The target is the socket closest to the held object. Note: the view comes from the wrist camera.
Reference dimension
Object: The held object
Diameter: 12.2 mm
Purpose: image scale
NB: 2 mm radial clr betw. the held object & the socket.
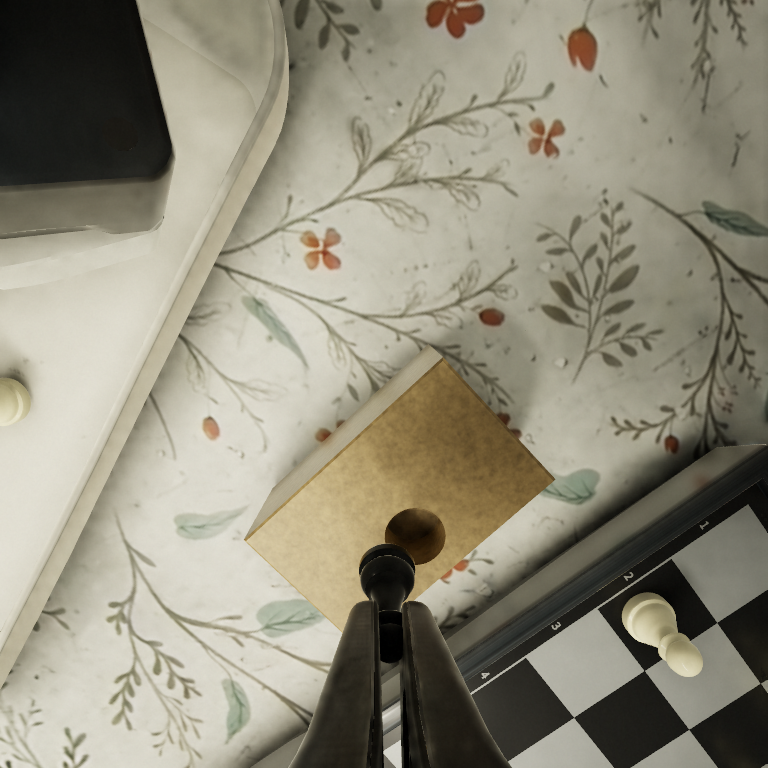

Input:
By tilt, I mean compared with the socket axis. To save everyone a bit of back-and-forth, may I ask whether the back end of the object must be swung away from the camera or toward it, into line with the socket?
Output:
Toward
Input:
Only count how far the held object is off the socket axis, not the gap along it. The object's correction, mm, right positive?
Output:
7.4 mm
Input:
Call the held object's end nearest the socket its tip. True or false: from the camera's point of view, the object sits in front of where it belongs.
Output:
True
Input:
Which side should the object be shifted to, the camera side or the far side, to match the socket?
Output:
The far side, 5.3 mm.
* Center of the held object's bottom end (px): (386, 565)
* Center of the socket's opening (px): (415, 536)
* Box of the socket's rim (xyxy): [384, 508, 445, 565]
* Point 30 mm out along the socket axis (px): (425, 605)
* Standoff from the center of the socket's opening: 22.4 mm
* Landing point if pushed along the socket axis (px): (385, 520)
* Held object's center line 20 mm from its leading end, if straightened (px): (388, 623)
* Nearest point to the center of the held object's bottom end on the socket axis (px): (422, 584)
